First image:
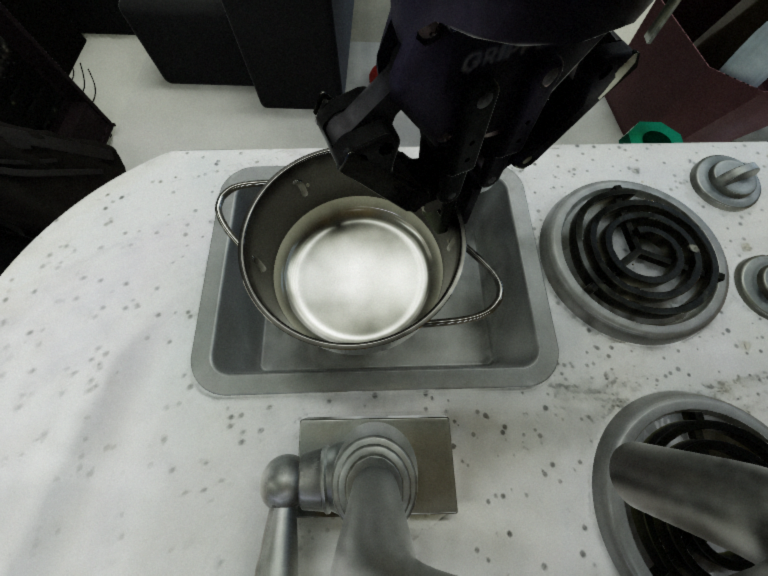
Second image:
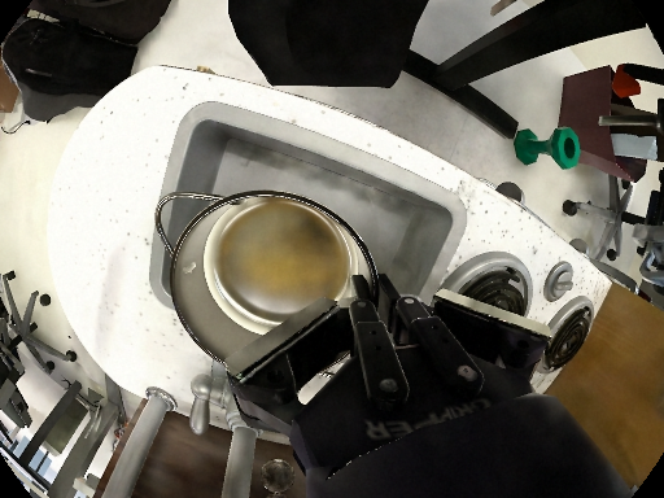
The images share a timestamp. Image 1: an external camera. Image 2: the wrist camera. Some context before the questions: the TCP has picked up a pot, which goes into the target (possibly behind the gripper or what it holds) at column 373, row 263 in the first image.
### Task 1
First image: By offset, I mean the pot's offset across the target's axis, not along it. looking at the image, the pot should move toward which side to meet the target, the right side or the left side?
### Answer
the right side
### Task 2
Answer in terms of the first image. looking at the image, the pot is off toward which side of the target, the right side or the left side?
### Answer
the left side
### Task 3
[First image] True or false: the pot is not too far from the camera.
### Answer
True
